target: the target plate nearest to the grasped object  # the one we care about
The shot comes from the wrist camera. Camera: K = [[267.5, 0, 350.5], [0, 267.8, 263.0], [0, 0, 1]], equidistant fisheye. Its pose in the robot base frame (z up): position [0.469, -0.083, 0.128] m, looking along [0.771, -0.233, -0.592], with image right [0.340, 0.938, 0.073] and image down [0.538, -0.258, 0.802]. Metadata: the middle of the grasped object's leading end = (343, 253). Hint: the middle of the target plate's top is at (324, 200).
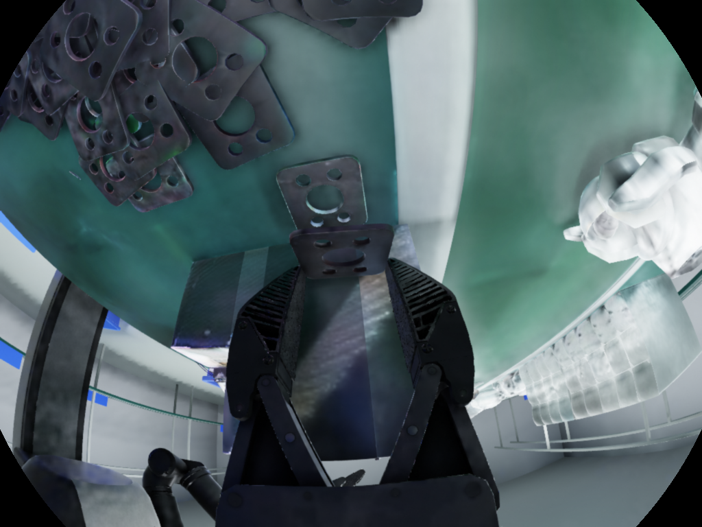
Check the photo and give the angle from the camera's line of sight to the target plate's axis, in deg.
40°
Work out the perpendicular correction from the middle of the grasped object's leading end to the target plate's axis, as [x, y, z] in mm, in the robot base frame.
[-8.2, -7.2, 0.0]
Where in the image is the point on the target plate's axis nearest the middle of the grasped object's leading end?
(325, 248)
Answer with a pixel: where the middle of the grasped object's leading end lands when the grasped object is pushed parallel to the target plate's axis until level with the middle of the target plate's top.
(339, 205)
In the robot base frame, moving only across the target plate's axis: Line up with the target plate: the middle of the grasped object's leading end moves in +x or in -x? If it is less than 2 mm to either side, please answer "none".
-x
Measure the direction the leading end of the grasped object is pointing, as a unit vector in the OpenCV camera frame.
[-0.07, -0.91, 0.40]
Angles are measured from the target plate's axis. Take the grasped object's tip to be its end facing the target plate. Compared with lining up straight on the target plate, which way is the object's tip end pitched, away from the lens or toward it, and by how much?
Toward the lens, 13°
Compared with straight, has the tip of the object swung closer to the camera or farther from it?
closer
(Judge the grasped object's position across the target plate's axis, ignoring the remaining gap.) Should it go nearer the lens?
Yes
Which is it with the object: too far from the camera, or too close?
Too far from the camera, 5.0 mm.
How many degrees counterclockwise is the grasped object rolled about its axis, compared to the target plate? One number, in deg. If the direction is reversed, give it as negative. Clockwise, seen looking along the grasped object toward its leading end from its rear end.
-7
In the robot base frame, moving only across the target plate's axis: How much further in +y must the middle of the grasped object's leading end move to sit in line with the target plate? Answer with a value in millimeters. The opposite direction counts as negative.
-7.2
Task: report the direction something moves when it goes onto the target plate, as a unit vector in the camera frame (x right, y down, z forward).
[-0.07, -0.80, 0.59]
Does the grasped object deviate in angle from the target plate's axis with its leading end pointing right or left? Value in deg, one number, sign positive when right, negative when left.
0
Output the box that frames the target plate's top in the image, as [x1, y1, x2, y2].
[272, 154, 369, 236]
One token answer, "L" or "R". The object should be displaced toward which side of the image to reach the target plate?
L
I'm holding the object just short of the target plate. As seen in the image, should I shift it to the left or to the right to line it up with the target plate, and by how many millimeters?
To the left, 9.7 mm
